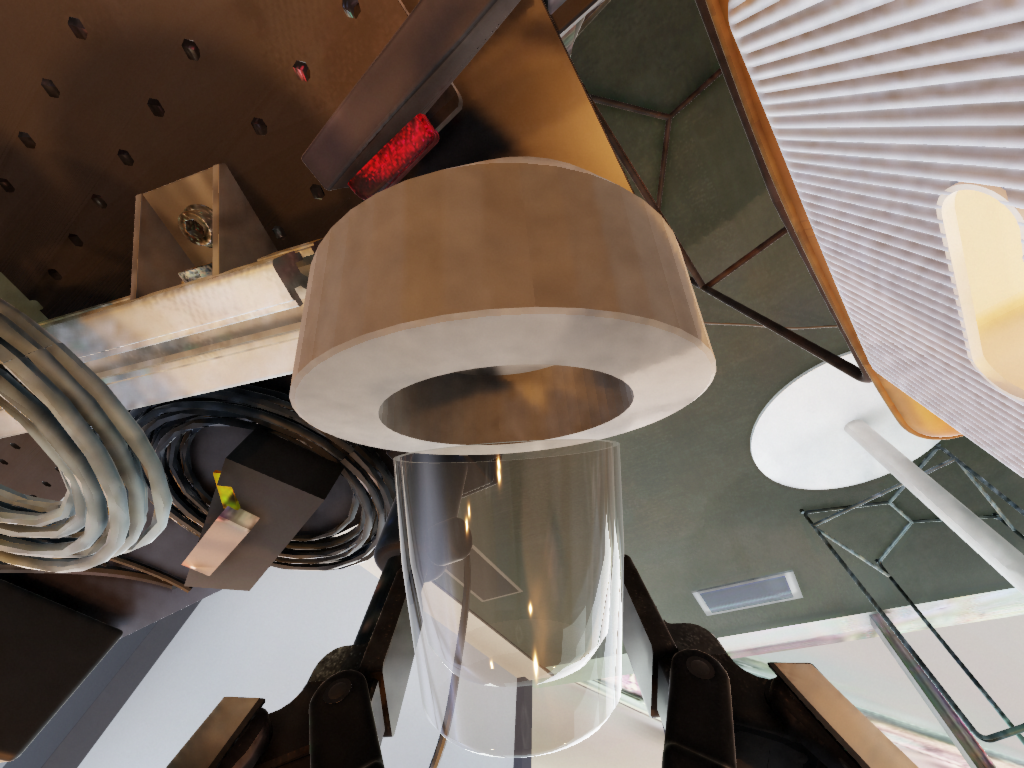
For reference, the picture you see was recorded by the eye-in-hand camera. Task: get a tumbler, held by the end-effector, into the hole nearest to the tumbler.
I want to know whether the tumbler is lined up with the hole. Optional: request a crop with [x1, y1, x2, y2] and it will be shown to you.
[240, 190, 770, 720]
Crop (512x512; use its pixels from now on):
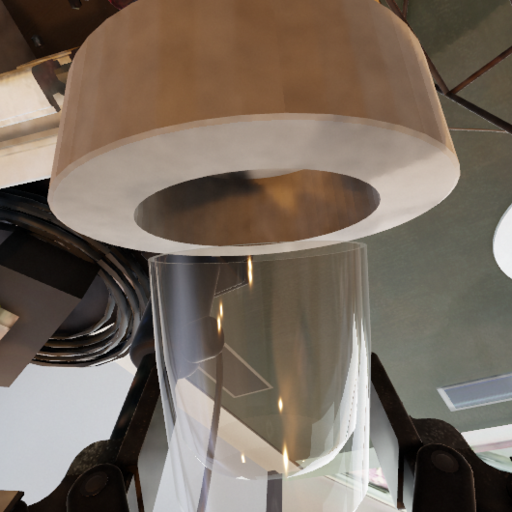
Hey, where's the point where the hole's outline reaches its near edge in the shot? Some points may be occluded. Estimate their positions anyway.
(255, 169)
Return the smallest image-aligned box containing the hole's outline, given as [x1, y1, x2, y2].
[133, 168, 379, 246]
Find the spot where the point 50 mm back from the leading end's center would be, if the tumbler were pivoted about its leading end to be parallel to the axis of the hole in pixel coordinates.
(269, 413)
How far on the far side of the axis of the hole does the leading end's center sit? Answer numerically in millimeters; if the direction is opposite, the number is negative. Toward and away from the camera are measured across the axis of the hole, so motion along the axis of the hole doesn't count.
13.4
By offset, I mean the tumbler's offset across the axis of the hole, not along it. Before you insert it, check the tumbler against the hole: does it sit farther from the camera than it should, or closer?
Farther
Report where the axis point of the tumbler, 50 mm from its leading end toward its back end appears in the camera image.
(267, 408)
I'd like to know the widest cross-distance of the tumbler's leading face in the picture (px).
218 px
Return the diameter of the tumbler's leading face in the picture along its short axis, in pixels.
18 px
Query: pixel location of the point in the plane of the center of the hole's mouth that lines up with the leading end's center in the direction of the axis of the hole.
(256, 229)
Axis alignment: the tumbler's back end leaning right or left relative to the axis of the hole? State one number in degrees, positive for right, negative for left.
0
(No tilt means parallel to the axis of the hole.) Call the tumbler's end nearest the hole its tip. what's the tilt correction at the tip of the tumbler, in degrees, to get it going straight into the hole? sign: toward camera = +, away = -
-7°
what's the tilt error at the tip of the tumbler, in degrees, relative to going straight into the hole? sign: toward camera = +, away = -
+7°
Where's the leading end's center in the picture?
(258, 254)
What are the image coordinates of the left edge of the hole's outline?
(140, 227)
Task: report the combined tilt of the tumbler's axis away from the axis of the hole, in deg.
7°
